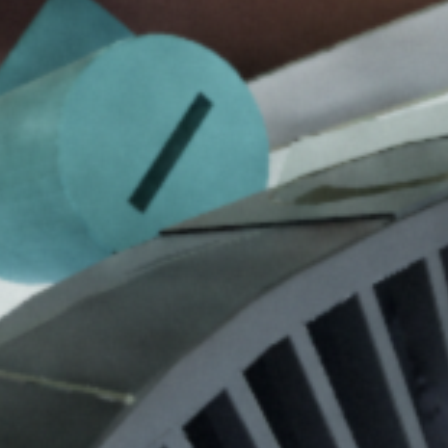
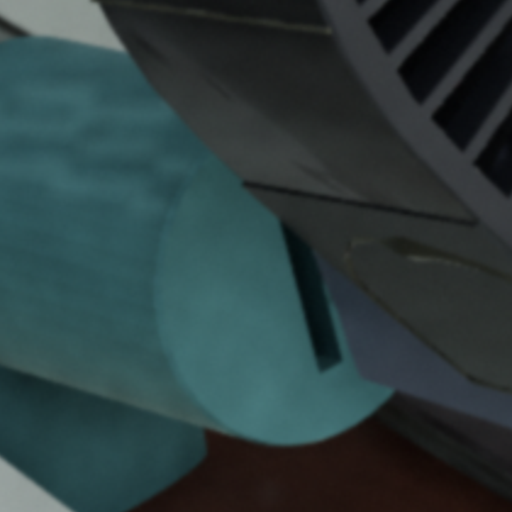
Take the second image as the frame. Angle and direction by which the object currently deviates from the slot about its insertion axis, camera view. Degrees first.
8° counterclockwise
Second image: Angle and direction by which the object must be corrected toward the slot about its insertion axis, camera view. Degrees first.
8° clockwise
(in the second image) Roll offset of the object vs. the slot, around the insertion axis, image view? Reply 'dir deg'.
ccw 8
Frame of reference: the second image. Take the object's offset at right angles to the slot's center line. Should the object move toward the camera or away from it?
away
